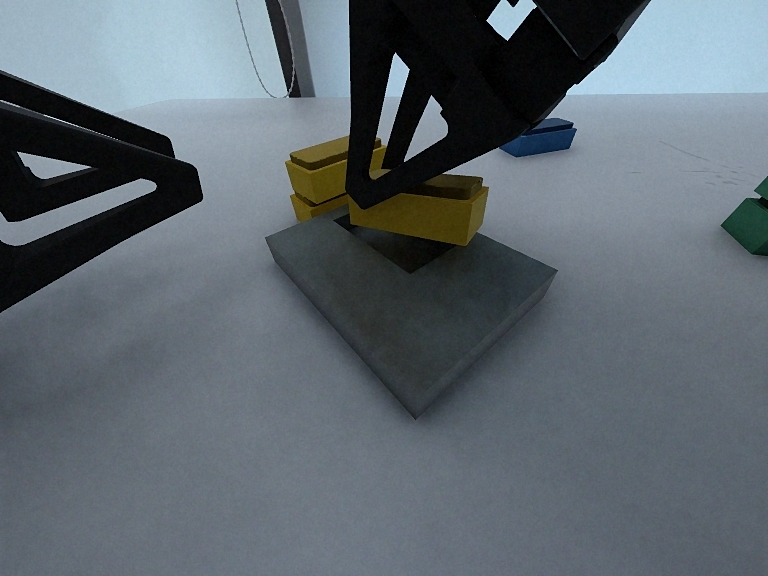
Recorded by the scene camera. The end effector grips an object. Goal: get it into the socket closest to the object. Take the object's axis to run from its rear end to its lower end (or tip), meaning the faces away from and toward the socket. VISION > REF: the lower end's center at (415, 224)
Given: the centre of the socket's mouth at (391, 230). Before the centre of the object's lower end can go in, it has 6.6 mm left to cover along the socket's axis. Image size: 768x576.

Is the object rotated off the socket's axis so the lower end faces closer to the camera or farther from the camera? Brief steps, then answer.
If it were straight, the object would be seen about 59° from end-on
It's seen about 70° from end-on
Its rear end leans 70 - 59 = 11° farther from the camera, so its lower end points closer to the camera
=> closer

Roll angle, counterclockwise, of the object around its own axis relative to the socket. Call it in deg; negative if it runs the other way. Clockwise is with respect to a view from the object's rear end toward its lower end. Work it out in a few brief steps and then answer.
Across its lower end, its midline runs from (366, 215) to (474, 234)
Matched to the socket, that would run from (378, 211) to (464, 241)
So it's rolled about 21° counterclockwise
=> 21

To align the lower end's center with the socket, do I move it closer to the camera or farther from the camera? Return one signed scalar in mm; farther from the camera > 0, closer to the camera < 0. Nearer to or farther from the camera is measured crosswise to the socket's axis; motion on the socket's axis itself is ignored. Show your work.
Lower end at (415, 224), socket at (391, 230)
Gap along the axis ≈ 6.6 mm
Pushed straight in, it lands at (414, 234)
Its miss has a component of 4.2 px closer to the camera
Scale that way ≈ 0.98 px/mm
Offset = 4.2 / 0.98 = 4.3 mm
=> 4.3

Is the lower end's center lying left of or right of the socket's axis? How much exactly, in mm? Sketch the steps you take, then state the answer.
Lower end at (415, 224), socket at (391, 230)
Gap along the axis ≈ 6.6 mm
Pushed straight in, it lands at (414, 234)
Its miss has a component of 23.4 px right
Scale that way ≈ 1.78 px/mm
Offset = 23.4 / 1.78 = 13.1 mm
=> right, 13.1 mm

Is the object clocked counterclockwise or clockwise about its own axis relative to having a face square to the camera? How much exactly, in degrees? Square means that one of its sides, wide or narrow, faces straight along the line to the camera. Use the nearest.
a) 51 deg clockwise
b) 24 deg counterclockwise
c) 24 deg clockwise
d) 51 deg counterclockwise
c

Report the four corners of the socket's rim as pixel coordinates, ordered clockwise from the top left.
(332, 220), (378, 200), (460, 243), (410, 274)

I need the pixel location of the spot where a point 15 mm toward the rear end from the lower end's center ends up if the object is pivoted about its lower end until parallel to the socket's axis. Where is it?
(416, 197)
